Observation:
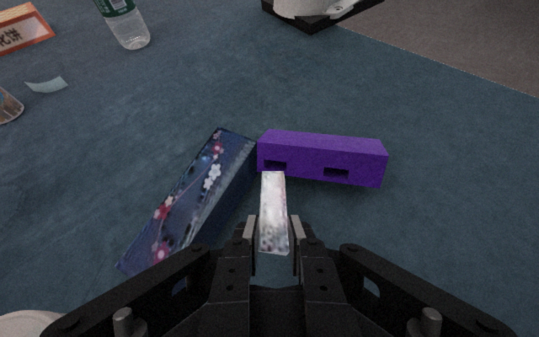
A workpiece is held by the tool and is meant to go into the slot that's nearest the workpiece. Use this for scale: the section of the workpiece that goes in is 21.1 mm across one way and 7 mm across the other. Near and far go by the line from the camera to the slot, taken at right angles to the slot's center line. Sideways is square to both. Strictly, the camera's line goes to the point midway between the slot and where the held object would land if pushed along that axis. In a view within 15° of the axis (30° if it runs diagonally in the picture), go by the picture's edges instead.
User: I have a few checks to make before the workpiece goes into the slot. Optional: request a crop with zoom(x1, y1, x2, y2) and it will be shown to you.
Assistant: zoom(220, 160, 320, 260)
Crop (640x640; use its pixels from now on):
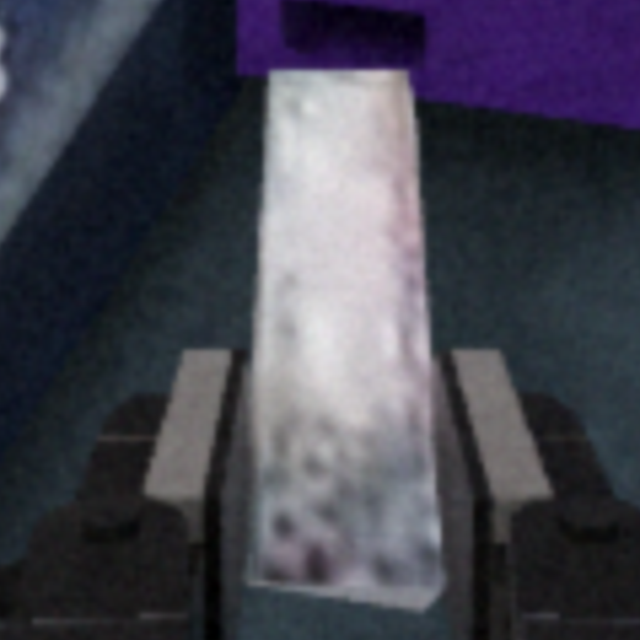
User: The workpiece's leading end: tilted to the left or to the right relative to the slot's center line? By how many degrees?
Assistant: left, 18 degrees
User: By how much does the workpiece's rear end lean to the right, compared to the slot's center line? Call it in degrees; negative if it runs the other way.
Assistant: 18
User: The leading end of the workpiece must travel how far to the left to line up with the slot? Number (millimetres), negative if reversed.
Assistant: 2.2
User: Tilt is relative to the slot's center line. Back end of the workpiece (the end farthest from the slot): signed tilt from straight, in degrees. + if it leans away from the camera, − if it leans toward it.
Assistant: 7°
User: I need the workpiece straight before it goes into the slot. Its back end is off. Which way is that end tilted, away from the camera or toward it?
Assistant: Away from the camera.
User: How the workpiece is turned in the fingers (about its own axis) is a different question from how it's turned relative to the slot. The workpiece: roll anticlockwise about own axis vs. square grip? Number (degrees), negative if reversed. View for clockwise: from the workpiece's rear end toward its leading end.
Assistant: 1
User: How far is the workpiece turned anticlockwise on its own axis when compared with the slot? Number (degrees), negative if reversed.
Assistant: 1
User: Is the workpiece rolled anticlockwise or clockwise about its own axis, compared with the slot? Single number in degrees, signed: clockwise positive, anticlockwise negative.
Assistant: -1
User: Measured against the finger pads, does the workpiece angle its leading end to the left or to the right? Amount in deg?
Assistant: right, 1 degree
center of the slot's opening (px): (353, 33)
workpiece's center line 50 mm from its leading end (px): (340, 365)
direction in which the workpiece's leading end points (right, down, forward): [0.01, -0.63, 0.78]
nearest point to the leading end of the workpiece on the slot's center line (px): (324, 86)
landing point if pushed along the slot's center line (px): (368, 35)
